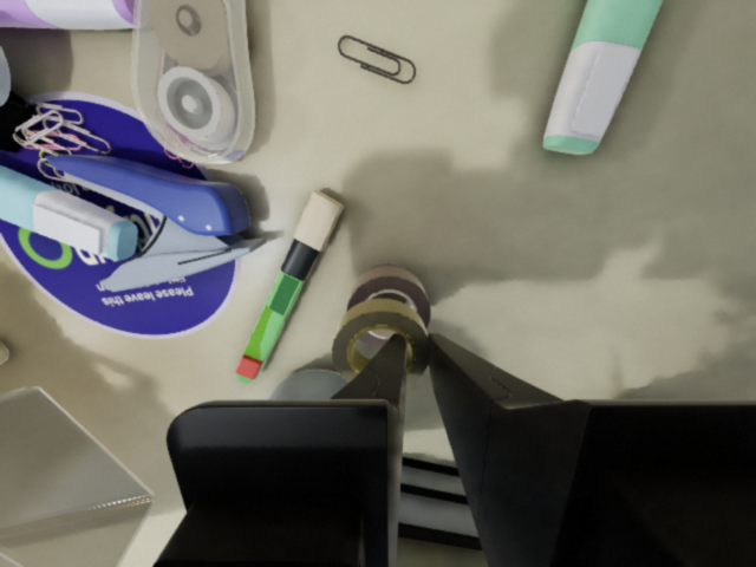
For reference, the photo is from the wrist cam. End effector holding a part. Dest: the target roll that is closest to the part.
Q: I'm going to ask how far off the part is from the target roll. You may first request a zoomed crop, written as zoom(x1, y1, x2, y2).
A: zoom(290, 210, 490, 410)
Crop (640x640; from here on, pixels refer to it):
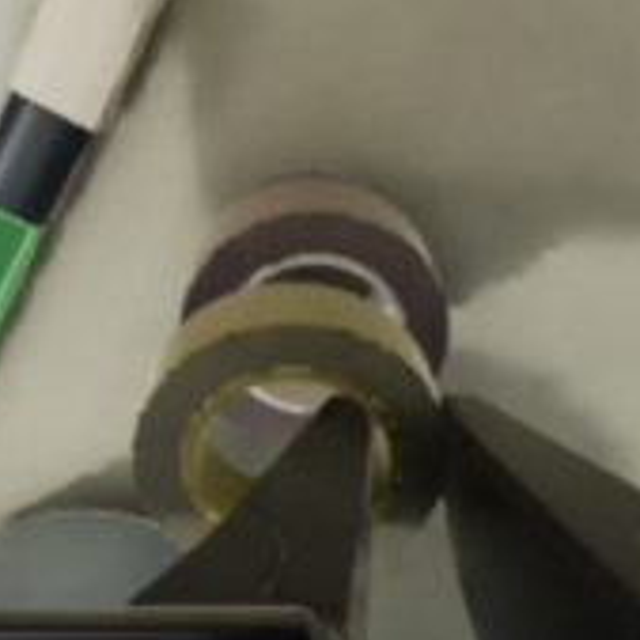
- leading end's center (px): (290, 411)
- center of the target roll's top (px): (314, 337)
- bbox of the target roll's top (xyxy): [178, 212, 448, 450]
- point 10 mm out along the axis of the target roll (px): (316, 372)
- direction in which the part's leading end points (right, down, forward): [0.00, -0.37, 0.93]
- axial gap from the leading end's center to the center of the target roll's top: 0.019 m
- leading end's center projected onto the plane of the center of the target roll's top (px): (289, 339)
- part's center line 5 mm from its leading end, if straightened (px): (290, 434)
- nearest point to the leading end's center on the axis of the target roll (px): (319, 410)
